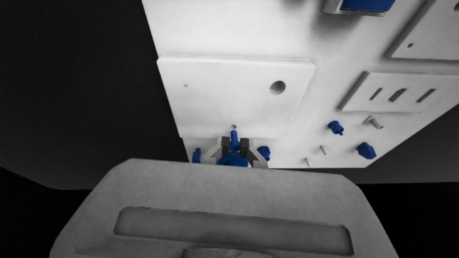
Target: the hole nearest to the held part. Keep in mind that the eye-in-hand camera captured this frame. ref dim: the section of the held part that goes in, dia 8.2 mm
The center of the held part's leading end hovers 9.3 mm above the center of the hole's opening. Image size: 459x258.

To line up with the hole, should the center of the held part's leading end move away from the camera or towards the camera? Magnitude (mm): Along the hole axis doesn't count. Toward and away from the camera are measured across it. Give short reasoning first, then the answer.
Leading end at (233, 132), hole at (233, 127)
Gap along the axis ≈ 9.3 mm
Pushed straight in, it lands at (233, 127)
Its miss has a component of 0.1 px away from the camera
Scale that way ≈ 0.53 px/mm
Offset = 0.1 / 0.53 = 0.2 mm
So: 0.2 mm towards
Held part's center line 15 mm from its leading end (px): (234, 140)
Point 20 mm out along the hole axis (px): (233, 138)
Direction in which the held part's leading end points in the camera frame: [-0.02, -0.64, 0.77]
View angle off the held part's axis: 42°
